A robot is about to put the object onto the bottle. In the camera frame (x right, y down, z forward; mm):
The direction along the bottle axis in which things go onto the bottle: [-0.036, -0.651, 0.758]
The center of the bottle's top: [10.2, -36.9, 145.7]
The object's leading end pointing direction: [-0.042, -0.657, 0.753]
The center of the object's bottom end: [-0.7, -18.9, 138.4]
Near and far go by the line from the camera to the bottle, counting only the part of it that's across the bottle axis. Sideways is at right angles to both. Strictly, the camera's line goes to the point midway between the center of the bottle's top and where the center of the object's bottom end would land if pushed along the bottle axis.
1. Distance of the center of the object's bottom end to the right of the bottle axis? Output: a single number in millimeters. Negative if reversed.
-12.6

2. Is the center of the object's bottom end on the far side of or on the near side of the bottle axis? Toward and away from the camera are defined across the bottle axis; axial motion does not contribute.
far side

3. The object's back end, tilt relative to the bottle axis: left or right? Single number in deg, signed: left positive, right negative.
0
